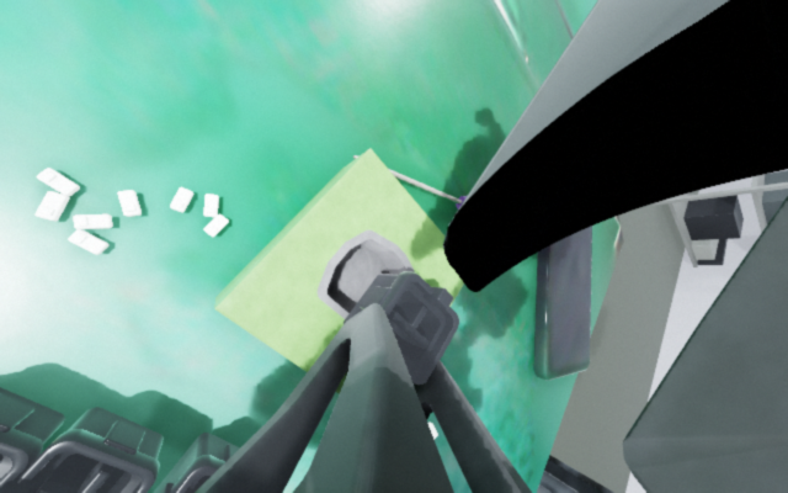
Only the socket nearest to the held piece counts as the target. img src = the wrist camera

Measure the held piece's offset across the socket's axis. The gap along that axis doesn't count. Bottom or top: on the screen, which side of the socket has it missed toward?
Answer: bottom

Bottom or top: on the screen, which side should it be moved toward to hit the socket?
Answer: top

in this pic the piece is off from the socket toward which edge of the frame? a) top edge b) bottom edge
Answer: b

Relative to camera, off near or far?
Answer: Far

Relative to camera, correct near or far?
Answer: Near

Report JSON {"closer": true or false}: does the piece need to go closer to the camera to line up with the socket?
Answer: {"closer": true}
